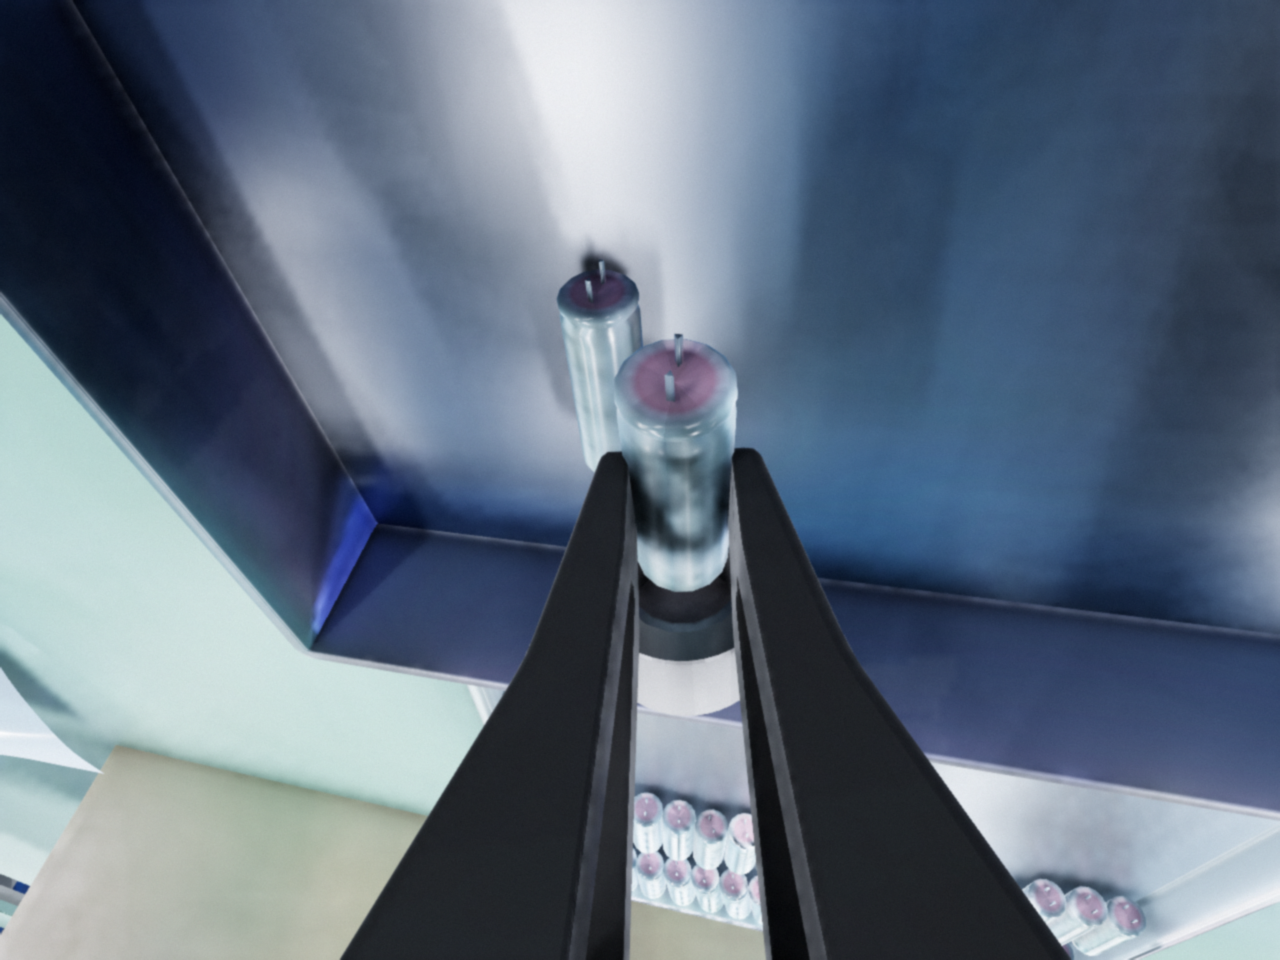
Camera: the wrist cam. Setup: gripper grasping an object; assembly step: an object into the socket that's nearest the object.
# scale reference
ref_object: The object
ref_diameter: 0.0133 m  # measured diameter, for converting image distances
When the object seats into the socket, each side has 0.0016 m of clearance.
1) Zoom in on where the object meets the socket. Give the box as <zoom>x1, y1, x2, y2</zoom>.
<zoom>510, 280, 920, 690</zoom>
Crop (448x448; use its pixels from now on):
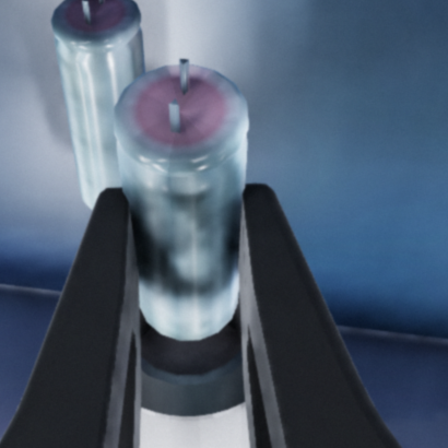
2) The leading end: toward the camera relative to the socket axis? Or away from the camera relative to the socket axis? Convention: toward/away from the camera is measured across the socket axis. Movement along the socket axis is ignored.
Away
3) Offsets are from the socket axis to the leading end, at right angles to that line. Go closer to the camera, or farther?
Closer.
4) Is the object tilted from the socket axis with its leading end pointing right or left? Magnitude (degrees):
Left, 1°
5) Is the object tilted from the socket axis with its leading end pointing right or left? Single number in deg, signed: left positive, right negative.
+1
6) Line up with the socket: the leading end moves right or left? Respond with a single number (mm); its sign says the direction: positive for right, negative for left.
-0.3
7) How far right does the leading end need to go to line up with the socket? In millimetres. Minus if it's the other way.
-0.3
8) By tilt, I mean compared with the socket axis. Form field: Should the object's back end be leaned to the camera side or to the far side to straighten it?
The back end should be leaned 7° to the far side.
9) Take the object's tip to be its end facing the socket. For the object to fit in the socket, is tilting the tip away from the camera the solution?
No
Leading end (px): (188, 298)
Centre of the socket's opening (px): (188, 322)
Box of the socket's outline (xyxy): [128, 273, 249, 375]
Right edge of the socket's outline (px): (249, 317)
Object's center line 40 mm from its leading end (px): (180, 112)
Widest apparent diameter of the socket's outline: 122 px
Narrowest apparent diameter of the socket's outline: 101 px
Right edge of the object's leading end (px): (238, 295)
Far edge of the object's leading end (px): (185, 255)
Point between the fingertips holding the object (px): (186, 213)
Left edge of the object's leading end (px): (138, 301)
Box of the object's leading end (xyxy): [139, 255, 237, 343]
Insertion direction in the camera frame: [0.08, 0.64, 0.77]
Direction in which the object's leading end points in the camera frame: [0.06, 0.54, 0.84]
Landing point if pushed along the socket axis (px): (189, 308)
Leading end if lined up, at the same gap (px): (187, 311)
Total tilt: 7°
